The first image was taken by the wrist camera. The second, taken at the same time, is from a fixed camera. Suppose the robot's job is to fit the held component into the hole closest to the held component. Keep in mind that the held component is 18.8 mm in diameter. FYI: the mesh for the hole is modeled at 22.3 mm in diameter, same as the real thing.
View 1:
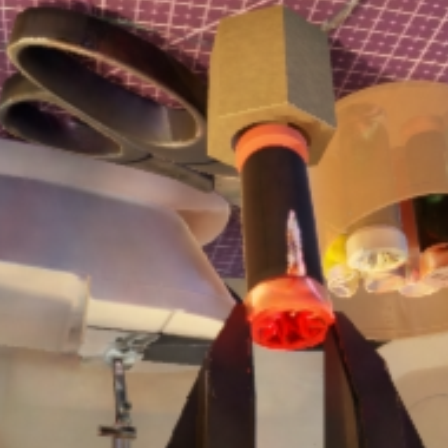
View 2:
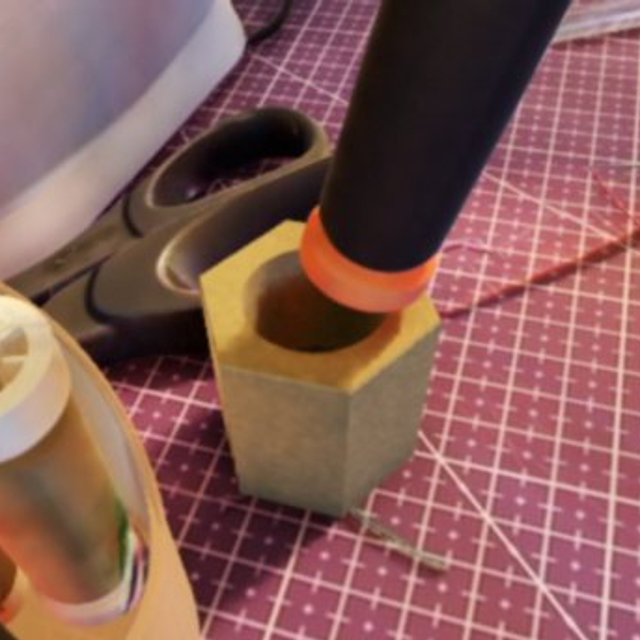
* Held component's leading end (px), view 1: (271,150)
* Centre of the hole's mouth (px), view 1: (270,143)
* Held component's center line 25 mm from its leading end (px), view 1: (278,222)
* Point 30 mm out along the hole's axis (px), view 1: (275,242)
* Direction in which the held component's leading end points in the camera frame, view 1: [-0.11, -0.69, 0.72]
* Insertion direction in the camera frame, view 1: [-0.07, -0.84, 0.53]
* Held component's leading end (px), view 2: (363,262)
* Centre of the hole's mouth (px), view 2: (315,297)
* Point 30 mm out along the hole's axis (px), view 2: (315,103)
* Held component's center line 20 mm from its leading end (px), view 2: (415,138)
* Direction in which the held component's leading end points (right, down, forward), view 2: [-0.18, 0.51, 0.84]
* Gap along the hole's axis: 6.7 mm
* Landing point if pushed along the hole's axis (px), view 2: (361,297)
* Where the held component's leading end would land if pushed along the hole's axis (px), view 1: (270,129)
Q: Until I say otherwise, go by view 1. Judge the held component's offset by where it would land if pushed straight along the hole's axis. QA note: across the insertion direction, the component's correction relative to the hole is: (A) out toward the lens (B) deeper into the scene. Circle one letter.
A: B
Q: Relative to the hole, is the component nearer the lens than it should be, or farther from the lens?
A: Nearer
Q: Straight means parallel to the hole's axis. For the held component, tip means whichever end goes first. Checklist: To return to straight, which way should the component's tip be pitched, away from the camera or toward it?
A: The tip should be pitched 14° toward the camera.
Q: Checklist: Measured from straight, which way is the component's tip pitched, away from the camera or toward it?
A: The tip is pitched 14° away from the camera.
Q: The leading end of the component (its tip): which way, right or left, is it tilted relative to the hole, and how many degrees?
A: Left, 2°
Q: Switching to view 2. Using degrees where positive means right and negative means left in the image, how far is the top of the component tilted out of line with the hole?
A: 14°
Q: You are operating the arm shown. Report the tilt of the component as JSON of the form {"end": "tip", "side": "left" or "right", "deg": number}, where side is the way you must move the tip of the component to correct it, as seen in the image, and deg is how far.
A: {"end": "tip", "side": "right", "deg": 14}
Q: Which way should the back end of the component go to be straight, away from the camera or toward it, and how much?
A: Away from the camera, 2 degrees.
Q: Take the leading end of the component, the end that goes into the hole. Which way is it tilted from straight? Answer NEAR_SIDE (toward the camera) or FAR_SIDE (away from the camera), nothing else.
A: FAR_SIDE
